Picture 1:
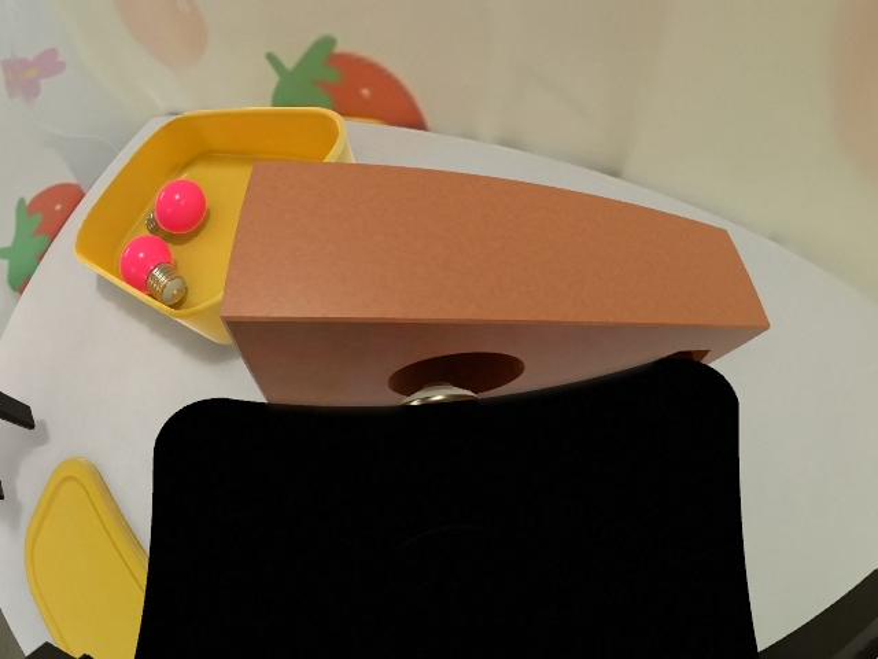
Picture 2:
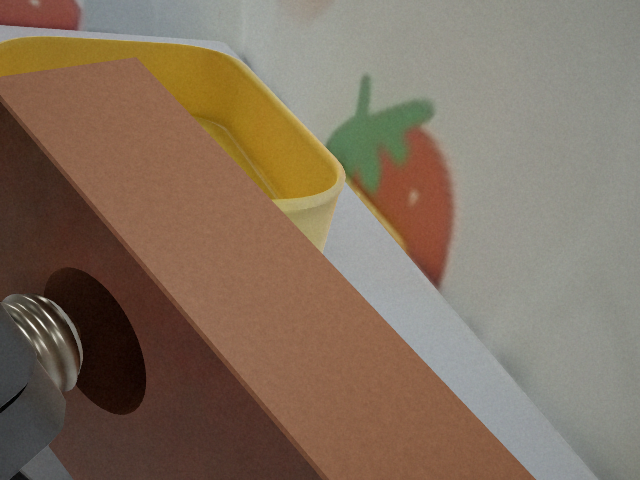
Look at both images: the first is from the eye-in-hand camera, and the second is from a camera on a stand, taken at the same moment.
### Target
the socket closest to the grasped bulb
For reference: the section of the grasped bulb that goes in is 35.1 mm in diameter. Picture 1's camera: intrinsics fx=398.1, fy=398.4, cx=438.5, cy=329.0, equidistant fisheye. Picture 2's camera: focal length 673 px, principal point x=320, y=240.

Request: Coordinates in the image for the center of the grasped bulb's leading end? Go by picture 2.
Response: x=73, y=325
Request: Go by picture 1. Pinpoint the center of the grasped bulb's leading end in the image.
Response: x=436, y=383
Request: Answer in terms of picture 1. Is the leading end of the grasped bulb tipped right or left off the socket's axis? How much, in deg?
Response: 0°
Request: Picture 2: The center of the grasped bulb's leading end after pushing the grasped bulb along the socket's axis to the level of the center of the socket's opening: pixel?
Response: x=77, y=323
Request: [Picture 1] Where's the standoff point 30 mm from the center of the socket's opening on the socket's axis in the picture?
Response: x=470, y=491
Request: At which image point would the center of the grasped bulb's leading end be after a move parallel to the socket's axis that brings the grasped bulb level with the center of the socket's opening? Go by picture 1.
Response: x=436, y=379
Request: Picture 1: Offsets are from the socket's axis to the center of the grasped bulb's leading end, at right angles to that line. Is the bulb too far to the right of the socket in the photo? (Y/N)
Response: N
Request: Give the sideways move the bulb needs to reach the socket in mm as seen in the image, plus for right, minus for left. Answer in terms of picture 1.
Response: +5.4 mm
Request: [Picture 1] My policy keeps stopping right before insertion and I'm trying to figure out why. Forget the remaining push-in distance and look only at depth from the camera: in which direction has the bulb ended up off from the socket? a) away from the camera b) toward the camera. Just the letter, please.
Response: b
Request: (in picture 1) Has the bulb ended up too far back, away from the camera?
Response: No
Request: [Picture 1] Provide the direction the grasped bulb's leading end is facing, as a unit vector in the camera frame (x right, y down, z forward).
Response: [-0.11, -0.92, 0.38]
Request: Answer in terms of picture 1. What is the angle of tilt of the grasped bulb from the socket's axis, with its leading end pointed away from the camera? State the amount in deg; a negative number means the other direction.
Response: -3
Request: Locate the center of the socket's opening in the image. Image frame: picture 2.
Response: x=92, y=342
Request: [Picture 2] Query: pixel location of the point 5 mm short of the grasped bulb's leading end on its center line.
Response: x=54, y=335
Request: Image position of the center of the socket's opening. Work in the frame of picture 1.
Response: x=456, y=378
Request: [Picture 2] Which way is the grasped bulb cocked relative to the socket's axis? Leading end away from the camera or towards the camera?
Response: Towards
